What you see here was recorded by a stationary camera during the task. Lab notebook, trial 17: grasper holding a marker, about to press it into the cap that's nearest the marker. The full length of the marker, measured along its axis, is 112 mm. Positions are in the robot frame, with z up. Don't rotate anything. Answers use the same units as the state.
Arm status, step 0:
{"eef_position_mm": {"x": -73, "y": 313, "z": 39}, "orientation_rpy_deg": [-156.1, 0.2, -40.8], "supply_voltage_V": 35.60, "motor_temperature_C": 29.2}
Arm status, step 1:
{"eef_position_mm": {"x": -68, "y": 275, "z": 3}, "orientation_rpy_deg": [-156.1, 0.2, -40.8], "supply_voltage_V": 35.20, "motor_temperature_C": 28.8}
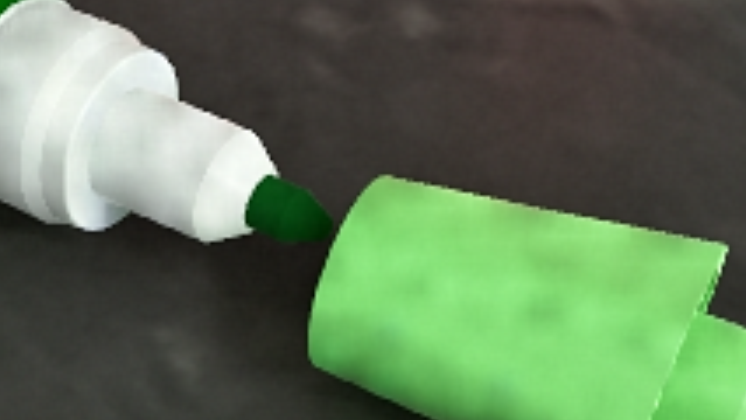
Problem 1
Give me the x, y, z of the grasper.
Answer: {"x": -68, "y": 275, "z": 3}
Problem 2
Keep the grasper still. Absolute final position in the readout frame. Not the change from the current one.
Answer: {"x": -68, "y": 275, "z": 3}
